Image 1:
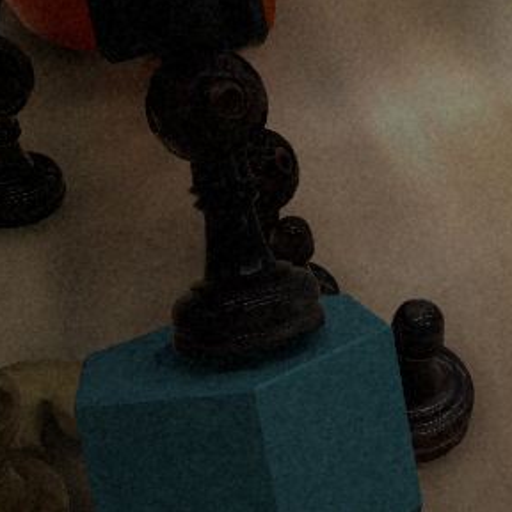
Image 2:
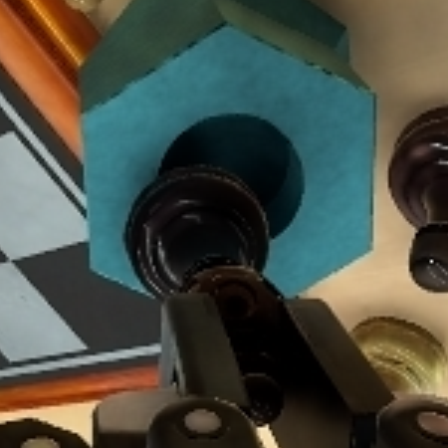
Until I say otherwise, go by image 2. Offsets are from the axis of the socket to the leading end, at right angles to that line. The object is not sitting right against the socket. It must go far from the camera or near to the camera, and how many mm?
Near to the camera, by 6 mm.
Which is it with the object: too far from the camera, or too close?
Too far from the camera, 6 mm.
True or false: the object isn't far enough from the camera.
False
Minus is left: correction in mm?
9 mm
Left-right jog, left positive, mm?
-9 mm
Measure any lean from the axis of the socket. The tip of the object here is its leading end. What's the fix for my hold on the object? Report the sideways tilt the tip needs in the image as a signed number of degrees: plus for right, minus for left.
2°
